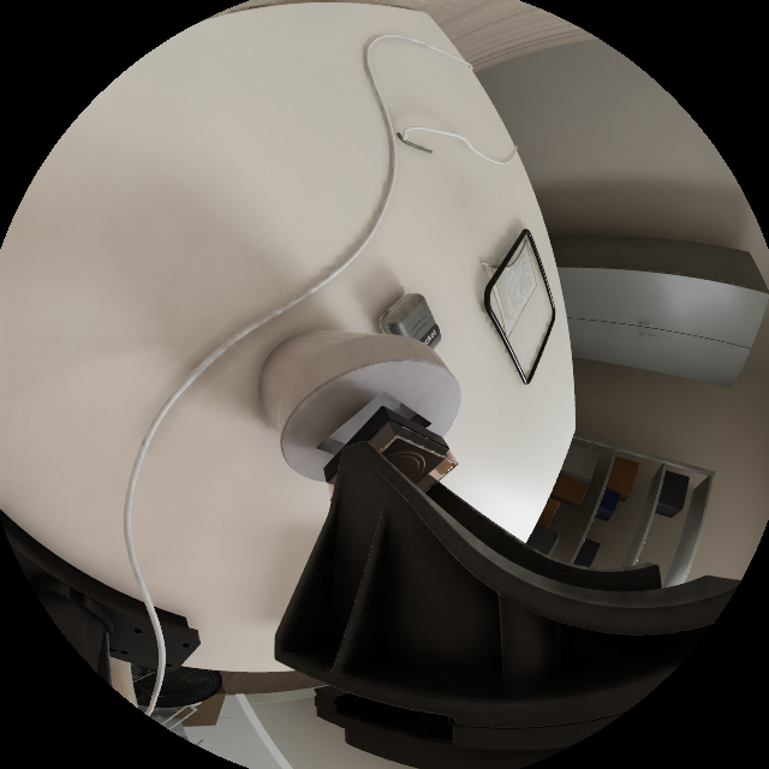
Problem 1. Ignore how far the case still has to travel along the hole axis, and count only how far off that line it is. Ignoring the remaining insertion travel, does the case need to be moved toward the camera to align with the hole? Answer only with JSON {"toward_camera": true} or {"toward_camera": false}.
{"toward_camera": false}
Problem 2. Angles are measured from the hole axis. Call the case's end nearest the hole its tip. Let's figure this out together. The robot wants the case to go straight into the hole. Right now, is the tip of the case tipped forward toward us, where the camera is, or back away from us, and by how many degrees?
Back away from us, 9 degrees.
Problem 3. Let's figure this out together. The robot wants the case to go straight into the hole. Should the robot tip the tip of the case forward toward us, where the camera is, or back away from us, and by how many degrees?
Forward toward us, 9 degrees.
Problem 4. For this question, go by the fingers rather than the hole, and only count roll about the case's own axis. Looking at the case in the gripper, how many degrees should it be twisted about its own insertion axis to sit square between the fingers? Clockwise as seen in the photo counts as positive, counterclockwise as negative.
6°
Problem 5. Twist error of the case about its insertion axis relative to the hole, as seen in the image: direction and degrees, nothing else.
counterclockwise 6°
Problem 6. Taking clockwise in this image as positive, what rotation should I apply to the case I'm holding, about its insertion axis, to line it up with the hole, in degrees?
+6°
